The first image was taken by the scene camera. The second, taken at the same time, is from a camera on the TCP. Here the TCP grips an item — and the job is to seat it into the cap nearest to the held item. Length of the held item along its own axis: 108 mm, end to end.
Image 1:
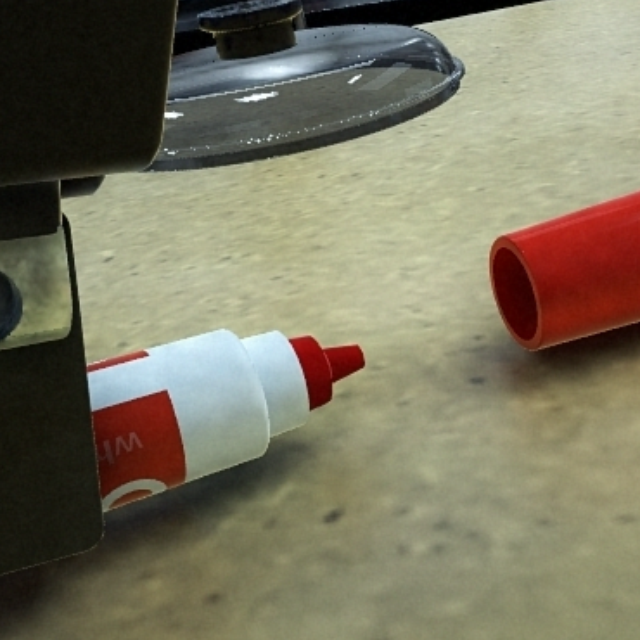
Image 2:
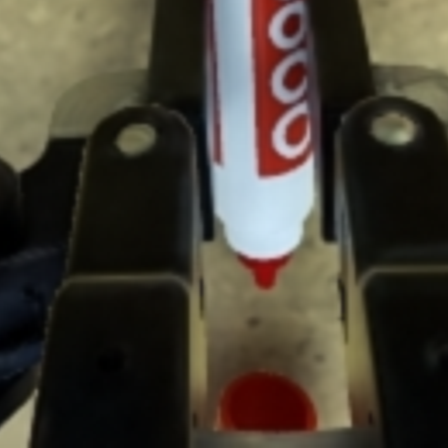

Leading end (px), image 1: (359, 356)
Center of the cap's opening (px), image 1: (514, 294)
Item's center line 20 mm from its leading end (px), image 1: (212, 401)
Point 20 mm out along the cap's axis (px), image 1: (379, 334)
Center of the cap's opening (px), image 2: (268, 411)
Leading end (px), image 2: (265, 281)
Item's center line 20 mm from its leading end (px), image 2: (261, 176)
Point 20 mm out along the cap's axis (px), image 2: (281, 308)
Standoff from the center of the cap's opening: 24.1 mm
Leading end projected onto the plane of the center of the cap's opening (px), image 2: (249, 406)
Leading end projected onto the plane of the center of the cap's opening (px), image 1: (525, 305)

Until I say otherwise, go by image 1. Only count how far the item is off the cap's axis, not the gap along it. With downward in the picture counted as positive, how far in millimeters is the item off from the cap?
+1.9 mm

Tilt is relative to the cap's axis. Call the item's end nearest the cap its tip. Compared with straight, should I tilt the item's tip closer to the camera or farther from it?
Closer to the camera.

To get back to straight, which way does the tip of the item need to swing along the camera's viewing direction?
Toward the camera

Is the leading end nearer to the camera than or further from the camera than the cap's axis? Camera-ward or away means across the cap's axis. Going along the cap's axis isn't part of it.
Nearer

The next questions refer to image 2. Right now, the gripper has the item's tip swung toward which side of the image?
Right

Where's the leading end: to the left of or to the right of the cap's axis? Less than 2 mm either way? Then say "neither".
Left

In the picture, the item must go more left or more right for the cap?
More right
